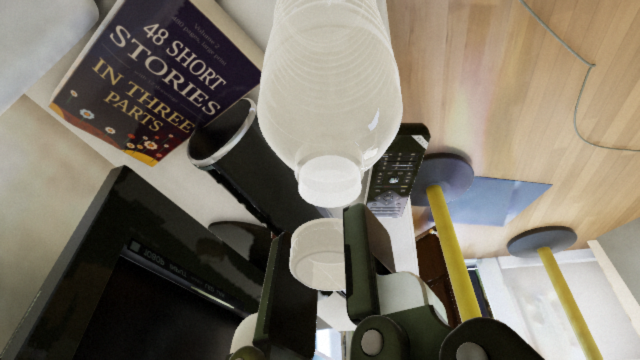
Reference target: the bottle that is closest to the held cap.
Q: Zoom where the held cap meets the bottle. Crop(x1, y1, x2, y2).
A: crop(250, 160, 400, 310)
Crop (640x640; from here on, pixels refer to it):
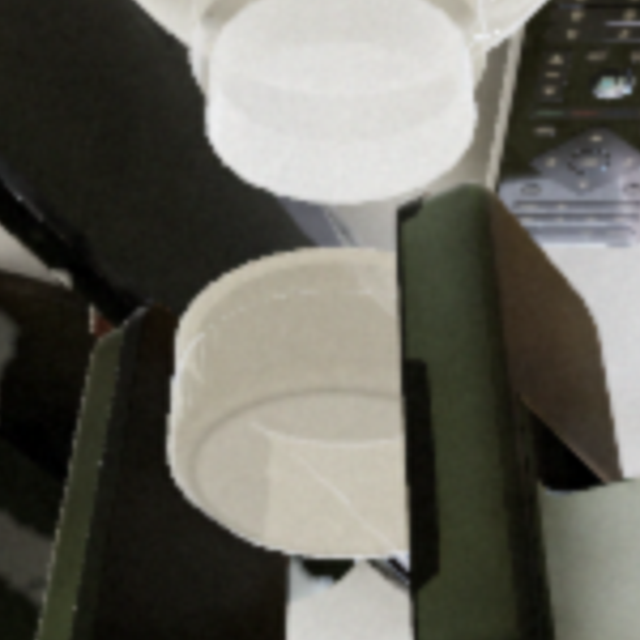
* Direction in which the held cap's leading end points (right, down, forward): [0.04, -0.66, 0.75]
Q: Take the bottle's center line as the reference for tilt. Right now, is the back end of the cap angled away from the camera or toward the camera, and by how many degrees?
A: Toward the camera, 9 degrees
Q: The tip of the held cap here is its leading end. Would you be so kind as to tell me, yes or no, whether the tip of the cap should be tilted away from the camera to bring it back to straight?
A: No
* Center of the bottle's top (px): [340, 129]
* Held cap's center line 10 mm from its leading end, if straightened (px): [343, 472]
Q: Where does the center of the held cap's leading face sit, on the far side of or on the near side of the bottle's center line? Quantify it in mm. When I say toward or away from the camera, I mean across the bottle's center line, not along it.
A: 14.2 mm to the far side
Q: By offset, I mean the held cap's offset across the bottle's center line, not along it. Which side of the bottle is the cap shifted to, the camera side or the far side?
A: The far side, 14.2 mm.
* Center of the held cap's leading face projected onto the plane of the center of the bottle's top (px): [340, 224]
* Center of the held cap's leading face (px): [342, 356]
